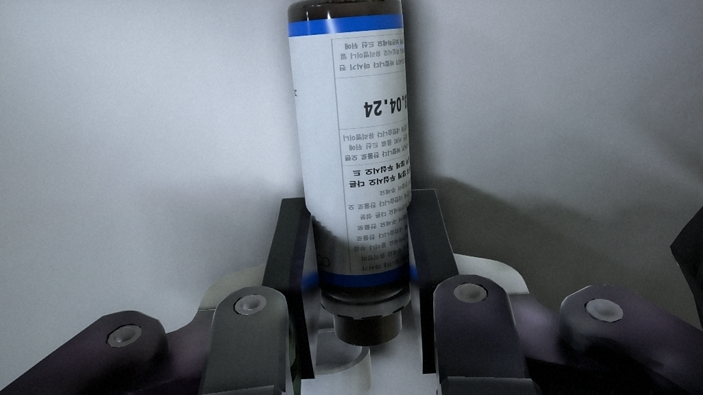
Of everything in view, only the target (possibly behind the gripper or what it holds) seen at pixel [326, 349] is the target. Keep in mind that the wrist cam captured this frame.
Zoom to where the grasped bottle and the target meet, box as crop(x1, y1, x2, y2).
crop(200, 25, 570, 395)
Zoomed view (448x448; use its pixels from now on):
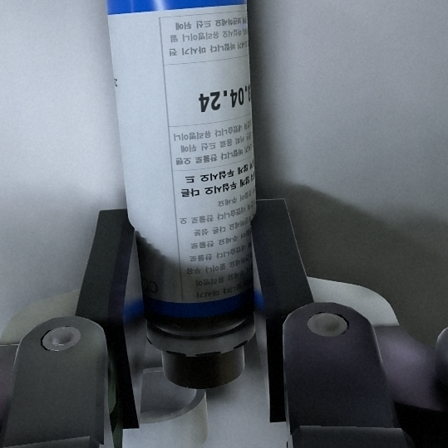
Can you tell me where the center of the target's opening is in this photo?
(153, 393)
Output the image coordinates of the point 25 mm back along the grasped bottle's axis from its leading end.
(195, 251)
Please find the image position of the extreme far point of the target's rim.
(152, 371)
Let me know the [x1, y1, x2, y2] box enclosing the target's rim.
[110, 371, 196, 418]
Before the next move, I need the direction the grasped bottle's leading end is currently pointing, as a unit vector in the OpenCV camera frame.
[0.08, 0.96, 0.28]
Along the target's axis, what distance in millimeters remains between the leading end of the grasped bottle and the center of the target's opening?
6 mm
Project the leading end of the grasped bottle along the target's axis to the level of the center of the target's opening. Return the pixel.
(206, 392)
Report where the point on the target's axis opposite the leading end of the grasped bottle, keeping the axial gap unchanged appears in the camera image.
(150, 368)
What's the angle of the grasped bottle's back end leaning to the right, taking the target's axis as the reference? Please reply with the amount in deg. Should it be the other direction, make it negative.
1
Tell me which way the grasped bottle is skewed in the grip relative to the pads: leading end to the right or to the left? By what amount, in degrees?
0°
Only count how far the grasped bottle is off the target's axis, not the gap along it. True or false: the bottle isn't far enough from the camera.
True
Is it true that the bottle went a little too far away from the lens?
No
